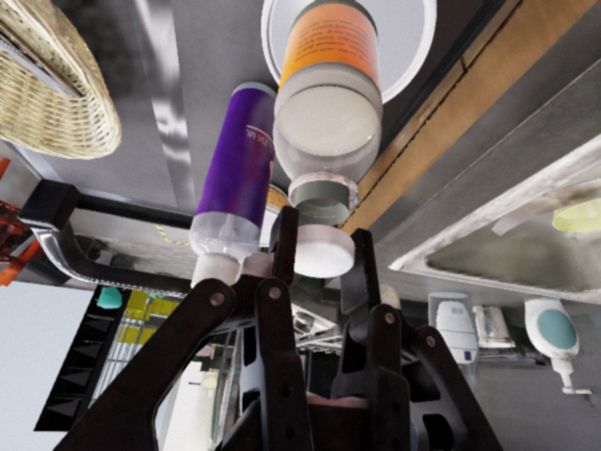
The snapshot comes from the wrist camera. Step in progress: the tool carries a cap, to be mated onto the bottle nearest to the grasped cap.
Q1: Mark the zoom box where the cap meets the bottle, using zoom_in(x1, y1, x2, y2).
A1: zoom_in(230, 160, 380, 310)
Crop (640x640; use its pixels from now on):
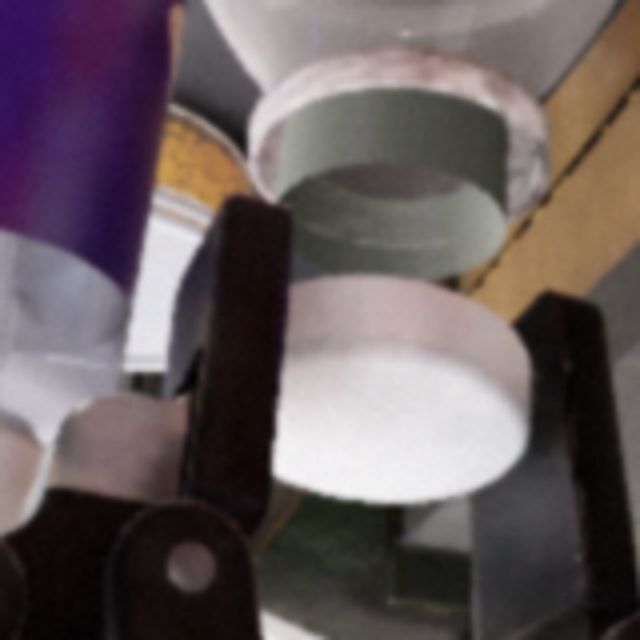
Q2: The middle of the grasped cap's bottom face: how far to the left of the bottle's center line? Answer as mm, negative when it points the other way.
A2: 1.2
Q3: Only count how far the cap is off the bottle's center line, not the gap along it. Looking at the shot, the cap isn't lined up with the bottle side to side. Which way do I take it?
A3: Right
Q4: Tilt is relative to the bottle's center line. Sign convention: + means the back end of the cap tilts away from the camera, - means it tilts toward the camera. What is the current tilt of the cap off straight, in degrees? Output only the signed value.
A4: -8
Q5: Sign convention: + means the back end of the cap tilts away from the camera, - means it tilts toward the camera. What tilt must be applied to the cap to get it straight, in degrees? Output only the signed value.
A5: +8
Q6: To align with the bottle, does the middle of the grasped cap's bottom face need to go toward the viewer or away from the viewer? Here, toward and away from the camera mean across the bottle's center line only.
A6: toward
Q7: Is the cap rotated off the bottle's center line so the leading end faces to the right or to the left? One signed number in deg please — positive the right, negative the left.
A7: 1
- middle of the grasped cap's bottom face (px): (376, 364)
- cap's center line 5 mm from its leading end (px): (372, 402)
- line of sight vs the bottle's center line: 57°
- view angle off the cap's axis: 58°
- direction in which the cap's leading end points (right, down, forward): [0.12, -0.81, 0.58]
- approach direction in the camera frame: [0.09, -0.88, 0.46]
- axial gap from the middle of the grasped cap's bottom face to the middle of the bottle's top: 19.5 mm
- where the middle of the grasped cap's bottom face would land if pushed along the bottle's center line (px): (385, 219)
